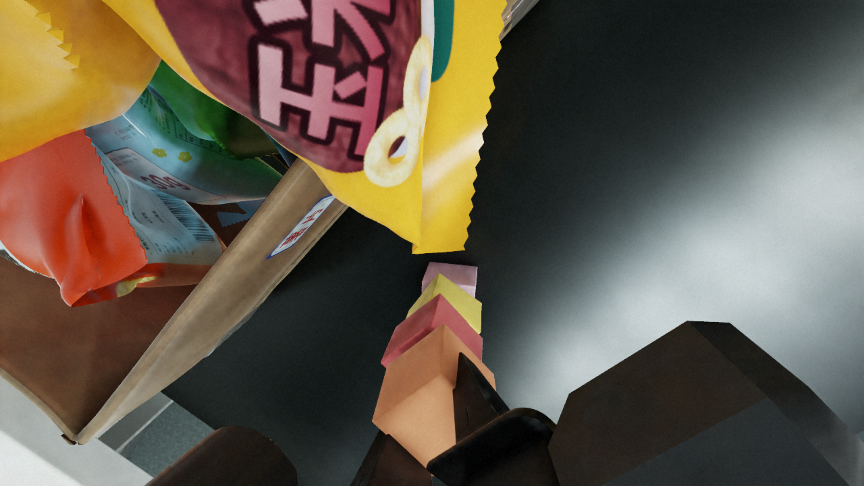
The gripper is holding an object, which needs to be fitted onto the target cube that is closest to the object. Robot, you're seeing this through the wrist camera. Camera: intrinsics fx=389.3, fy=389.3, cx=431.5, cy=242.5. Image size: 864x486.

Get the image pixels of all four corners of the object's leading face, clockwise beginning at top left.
(386,365), (444,321), (494,373), (436,413)
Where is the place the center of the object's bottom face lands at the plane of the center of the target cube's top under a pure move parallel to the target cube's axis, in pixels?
(442,357)
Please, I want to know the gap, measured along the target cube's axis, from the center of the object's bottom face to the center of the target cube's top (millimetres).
9
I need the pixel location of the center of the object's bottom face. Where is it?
(440,369)
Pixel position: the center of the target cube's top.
(429,370)
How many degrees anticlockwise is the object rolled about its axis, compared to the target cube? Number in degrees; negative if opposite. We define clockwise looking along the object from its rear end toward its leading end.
-1
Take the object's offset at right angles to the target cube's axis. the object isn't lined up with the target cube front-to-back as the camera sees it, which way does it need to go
back, away from the camera
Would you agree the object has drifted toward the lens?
Yes
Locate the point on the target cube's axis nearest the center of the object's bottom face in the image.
(426,382)
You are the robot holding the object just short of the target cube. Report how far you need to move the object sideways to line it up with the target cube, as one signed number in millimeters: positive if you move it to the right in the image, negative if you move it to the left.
-5 mm
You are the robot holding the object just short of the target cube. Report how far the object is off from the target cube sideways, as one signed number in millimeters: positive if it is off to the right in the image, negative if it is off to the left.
+5 mm
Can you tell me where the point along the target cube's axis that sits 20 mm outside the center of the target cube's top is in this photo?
(423,398)
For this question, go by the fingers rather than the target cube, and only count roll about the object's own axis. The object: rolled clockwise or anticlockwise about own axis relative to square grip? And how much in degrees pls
0°
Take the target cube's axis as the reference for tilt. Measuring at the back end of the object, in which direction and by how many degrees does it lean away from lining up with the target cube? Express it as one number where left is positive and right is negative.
-4°
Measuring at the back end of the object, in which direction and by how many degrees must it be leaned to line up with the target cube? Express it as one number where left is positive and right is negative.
+4°
